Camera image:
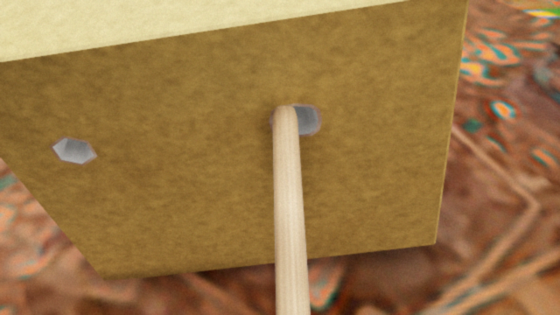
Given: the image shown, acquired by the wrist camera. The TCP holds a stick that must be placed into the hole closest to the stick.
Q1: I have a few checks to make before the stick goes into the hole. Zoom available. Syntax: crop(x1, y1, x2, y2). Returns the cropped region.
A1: crop(180, 60, 320, 200)
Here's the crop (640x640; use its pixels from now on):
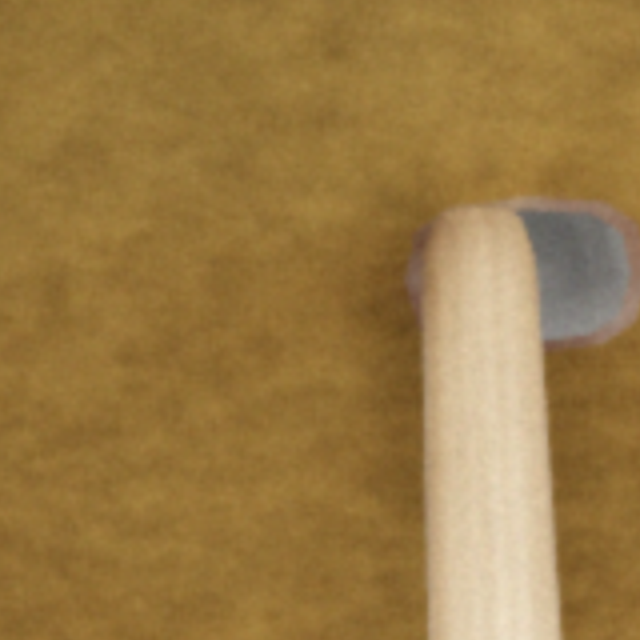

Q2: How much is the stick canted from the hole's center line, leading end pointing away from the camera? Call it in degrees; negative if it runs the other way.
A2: 1

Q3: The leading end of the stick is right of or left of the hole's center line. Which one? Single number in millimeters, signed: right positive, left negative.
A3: -2

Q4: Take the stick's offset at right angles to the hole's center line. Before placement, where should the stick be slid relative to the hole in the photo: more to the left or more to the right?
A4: It should be slid more to the right.

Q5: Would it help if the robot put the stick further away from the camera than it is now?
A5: Yes

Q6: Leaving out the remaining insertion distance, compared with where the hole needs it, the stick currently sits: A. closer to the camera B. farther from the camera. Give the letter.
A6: A

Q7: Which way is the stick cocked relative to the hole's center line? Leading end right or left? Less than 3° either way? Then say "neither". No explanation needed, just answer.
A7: neither
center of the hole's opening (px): (527, 278)
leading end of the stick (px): (477, 237)
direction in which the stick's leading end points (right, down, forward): [-0.02, -0.75, 0.66]
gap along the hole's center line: 0 mm
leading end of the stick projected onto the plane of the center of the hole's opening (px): (477, 234)
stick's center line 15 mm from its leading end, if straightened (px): (496, 490)
